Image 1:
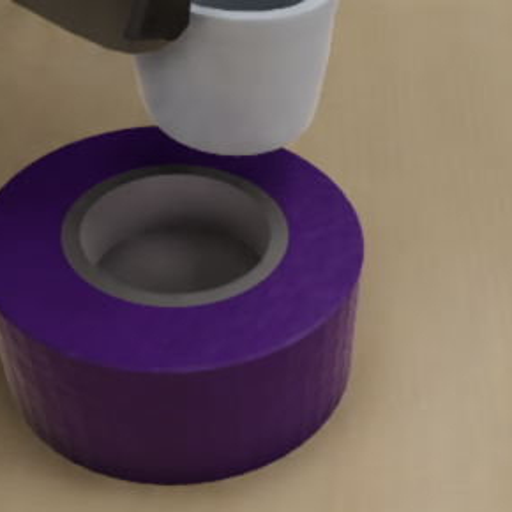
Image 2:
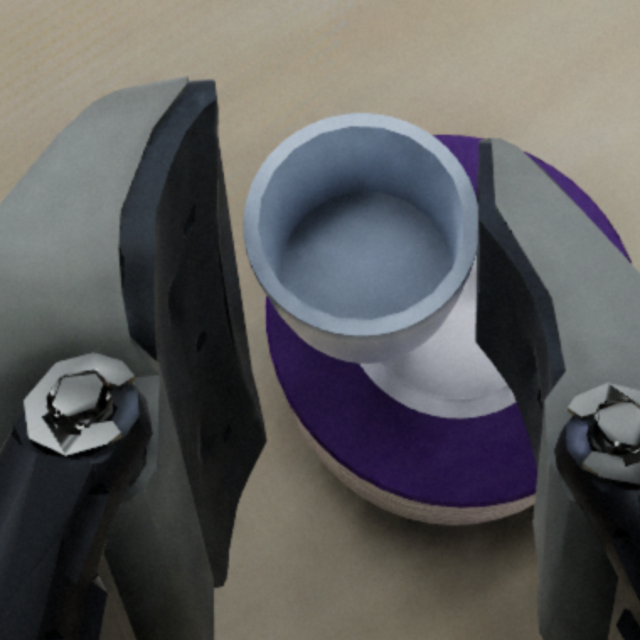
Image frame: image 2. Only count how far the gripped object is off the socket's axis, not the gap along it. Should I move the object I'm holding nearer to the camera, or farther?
I should move it farther.
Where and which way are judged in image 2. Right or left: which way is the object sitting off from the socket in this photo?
left
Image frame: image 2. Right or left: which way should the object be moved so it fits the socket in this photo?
right
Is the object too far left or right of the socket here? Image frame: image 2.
left
